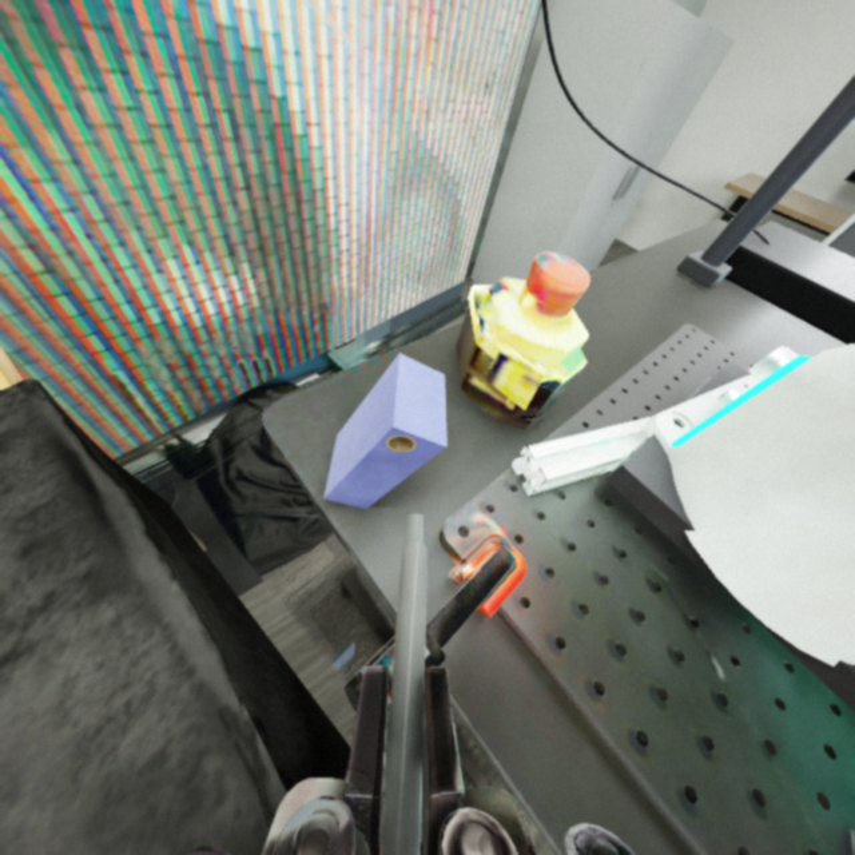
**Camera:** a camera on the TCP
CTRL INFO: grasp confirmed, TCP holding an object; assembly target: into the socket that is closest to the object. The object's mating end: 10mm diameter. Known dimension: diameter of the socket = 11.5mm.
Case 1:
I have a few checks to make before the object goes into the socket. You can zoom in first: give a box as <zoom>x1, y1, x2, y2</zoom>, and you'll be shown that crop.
<zoom>240, 420, 500, 680</zoom>
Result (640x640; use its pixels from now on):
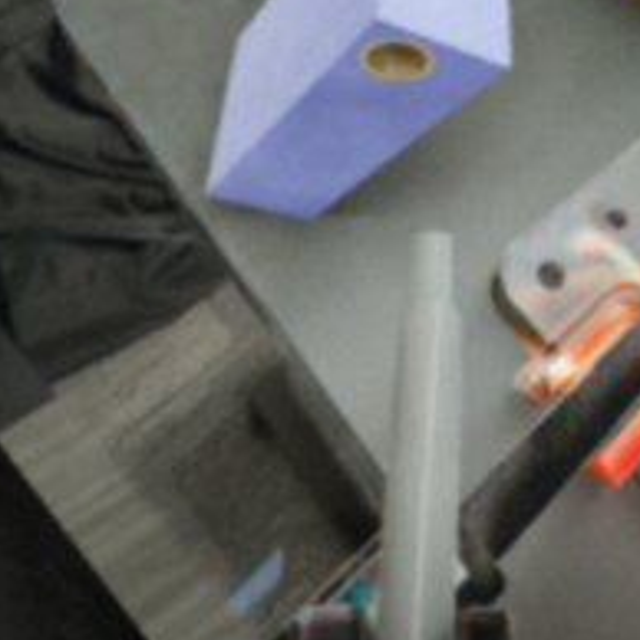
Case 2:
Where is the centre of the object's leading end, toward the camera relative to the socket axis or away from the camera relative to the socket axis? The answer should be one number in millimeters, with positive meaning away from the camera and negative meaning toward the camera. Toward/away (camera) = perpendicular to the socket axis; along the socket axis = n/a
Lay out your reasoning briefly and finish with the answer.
Leading end at [433, 238], socket at [396, 60]
Gap along the axis ≈ 33.8 mm
Pushed straight in, it lands at [439, 67]
Its miss has a component of 5.1 px away from the camera
Scale that way ≈ 2.9 px/mm
Offset = 5.1 / 2.9 = 1.8 mm
So: 1.8
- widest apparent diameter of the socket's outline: 62 px
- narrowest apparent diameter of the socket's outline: 34 px
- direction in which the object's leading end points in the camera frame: [0.03, -0.80, 0.60]
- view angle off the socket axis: 57°
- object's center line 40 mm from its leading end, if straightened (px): [424, 521]
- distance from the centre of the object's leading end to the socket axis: 8.2 mm
